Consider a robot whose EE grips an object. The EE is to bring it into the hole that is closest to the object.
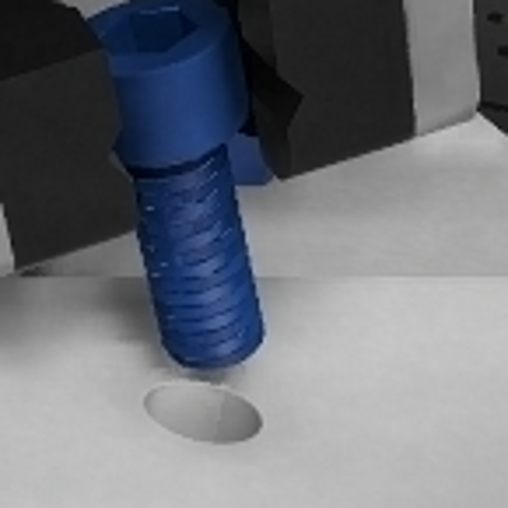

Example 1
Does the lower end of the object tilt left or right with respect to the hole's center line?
right
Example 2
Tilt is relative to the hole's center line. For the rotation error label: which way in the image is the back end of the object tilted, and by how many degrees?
Left, 20°
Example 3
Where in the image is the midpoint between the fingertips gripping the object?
(182, 184)
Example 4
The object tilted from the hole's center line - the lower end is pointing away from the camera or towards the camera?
away
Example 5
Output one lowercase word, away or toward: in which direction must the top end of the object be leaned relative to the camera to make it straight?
away
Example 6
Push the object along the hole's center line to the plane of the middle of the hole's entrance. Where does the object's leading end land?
(208, 367)
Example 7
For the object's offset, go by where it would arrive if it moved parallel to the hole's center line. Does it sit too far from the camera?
Yes.
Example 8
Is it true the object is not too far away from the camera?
No
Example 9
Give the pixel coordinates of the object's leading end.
(214, 339)
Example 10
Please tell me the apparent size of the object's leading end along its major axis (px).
103 px
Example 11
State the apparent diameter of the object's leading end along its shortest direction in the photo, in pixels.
58 px
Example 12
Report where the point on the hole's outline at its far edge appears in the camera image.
(209, 382)
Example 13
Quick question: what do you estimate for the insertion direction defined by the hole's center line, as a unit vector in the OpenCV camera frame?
[-0.10, 0.90, 0.42]
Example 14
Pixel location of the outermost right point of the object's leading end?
(265, 336)
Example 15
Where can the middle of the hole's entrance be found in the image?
(203, 409)
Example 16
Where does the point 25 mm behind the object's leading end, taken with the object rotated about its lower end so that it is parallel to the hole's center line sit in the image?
(275, 51)
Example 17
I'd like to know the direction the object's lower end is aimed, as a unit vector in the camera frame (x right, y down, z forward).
[0.28, 0.84, 0.47]
